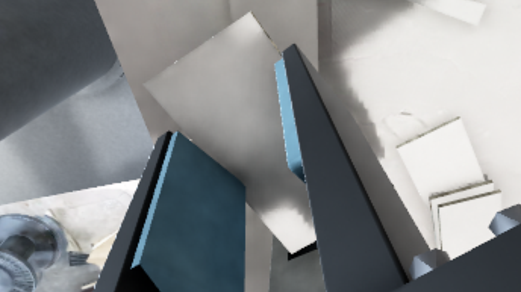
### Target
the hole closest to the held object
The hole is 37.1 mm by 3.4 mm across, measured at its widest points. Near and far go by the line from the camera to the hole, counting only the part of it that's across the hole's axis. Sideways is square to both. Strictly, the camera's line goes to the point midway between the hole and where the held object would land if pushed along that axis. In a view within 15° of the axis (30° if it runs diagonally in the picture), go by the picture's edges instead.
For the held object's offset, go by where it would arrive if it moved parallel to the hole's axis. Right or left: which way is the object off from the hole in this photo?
It's off to the right.

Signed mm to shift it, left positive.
2.1 mm

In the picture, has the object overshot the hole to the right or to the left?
It has overshot to the right.

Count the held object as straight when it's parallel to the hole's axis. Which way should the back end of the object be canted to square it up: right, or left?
It should be canted right.

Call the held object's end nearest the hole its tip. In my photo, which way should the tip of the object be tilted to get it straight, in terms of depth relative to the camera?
Away from the camera

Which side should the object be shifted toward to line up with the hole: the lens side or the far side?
the far side

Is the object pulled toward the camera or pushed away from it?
pulled
